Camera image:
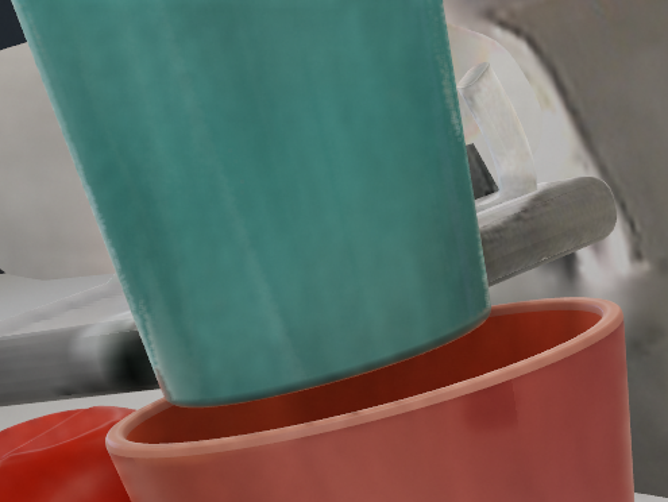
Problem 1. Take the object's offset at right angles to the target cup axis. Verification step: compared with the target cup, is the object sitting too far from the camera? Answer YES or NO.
NO

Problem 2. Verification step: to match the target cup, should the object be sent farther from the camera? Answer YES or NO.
YES

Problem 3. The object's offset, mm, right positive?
-3 mm

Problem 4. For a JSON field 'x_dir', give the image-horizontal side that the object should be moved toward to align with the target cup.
right

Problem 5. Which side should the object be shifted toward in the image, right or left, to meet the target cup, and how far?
Right, 3 mm
